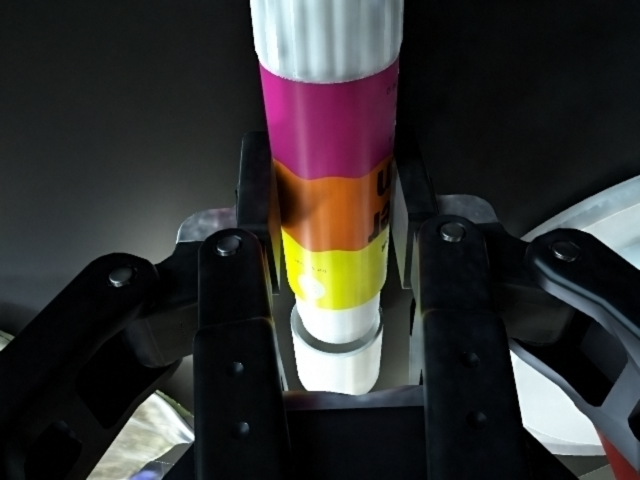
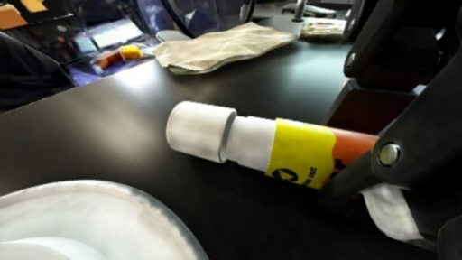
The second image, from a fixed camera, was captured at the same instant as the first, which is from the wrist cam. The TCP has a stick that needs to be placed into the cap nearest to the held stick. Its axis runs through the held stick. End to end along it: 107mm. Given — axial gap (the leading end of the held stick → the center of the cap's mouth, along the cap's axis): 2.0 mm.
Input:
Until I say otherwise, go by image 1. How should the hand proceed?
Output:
It's lined up and straight, so push it straight in.
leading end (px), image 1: (338,313)
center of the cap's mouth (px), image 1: (336,317)
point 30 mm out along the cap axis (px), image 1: (335,253)
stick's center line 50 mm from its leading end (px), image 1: (333,194)
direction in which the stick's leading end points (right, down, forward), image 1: [0.05, 0.72, 0.70]
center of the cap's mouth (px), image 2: (229,136)
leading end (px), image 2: (232,137)
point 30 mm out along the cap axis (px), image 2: (285,148)
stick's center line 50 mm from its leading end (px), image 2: (334,160)
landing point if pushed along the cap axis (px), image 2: (229,136)
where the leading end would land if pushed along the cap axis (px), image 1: (338,317)
